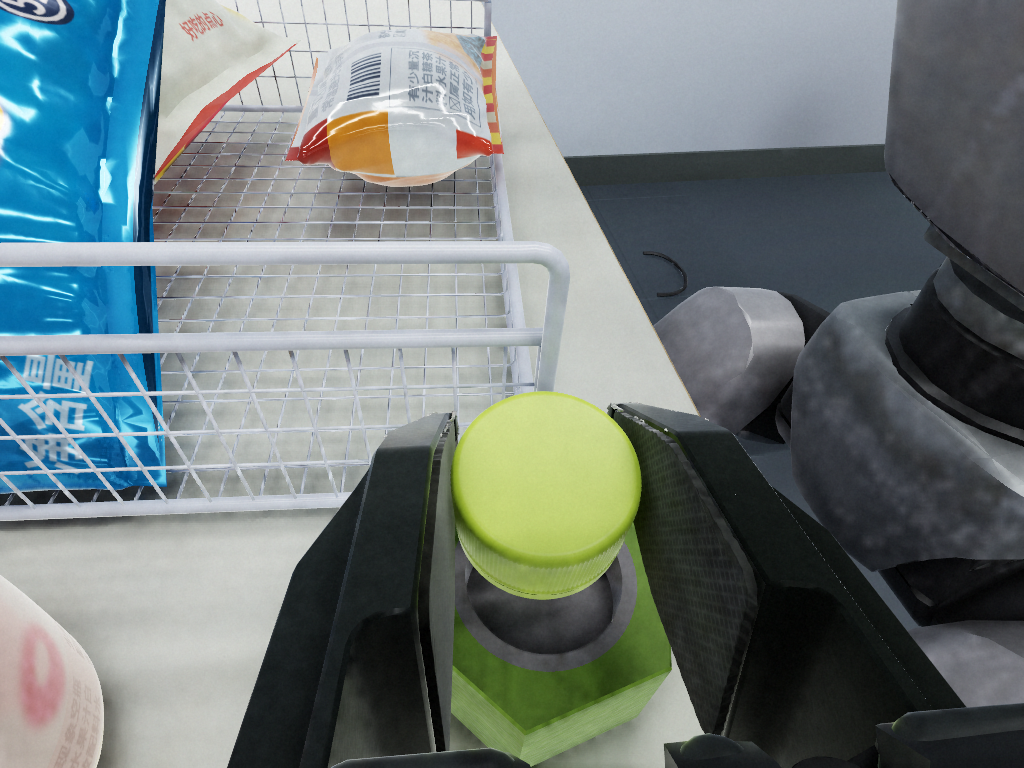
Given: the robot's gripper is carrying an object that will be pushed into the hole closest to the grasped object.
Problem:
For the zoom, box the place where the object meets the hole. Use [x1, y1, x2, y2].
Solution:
[340, 400, 700, 760]
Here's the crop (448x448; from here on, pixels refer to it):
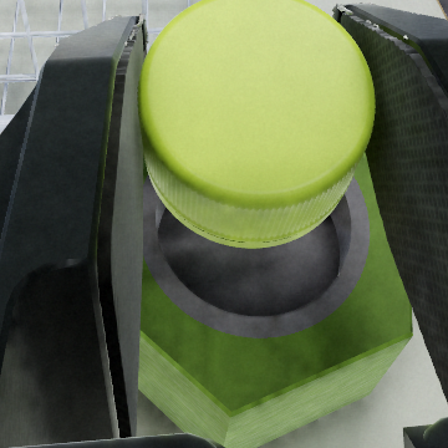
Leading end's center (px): (248, 140)
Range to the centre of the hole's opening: 12.2 cm
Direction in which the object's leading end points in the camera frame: [-0.02, 0.56, 0.83]
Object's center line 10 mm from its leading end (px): (253, 112)
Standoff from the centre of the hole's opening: 21.3 mm
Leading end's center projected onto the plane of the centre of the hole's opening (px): (238, 210)
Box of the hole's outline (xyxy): [155, 129, 351, 316]
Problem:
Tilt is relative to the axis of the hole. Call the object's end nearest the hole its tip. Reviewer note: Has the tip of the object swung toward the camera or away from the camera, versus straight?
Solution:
The tip has swung 10° away from the camera.
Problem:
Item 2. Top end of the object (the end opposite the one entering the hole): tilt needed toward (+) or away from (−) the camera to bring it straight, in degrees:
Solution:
-10°
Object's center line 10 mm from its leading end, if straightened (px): (254, 100)
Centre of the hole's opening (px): (253, 214)
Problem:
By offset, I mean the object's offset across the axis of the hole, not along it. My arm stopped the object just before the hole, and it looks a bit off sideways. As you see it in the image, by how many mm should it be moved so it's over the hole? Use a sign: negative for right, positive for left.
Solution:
-2.6 mm
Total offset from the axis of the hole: 2.6 mm
